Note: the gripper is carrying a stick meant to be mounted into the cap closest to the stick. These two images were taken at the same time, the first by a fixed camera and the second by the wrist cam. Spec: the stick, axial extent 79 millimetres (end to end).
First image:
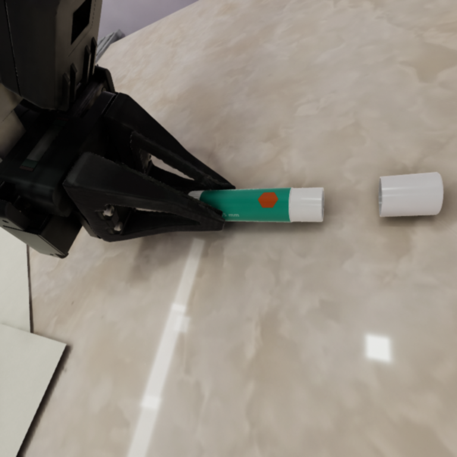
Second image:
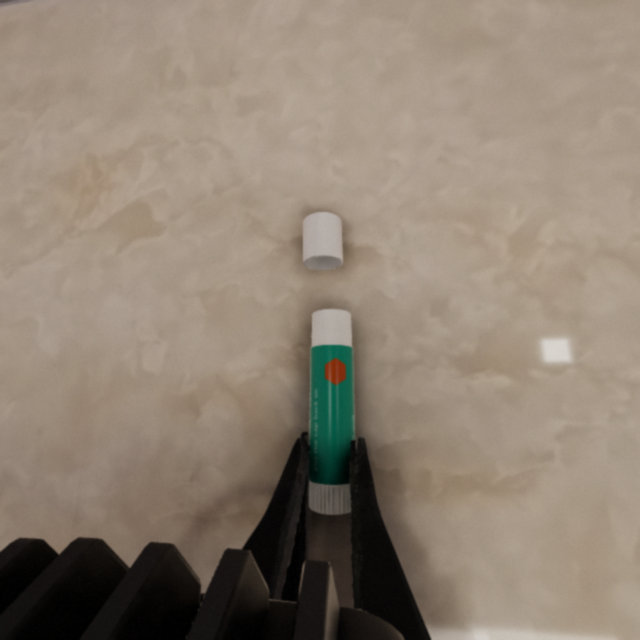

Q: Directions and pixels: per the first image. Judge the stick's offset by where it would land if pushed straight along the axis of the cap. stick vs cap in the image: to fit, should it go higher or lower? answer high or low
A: high

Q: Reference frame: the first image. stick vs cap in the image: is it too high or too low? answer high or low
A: low

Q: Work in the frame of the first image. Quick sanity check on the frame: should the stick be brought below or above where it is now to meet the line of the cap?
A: Above

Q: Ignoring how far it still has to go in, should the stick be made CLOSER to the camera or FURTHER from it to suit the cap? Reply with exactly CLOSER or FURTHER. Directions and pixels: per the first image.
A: FURTHER

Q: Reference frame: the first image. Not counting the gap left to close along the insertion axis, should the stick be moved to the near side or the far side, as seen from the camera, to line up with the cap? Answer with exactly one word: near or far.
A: far

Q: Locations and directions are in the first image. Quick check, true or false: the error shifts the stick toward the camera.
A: True

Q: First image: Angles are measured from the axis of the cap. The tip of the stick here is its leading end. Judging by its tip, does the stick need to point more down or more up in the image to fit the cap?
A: up

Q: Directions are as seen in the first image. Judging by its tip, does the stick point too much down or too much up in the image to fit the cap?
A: down

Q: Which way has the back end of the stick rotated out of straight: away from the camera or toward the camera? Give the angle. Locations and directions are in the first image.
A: Toward the camera, 3.1°
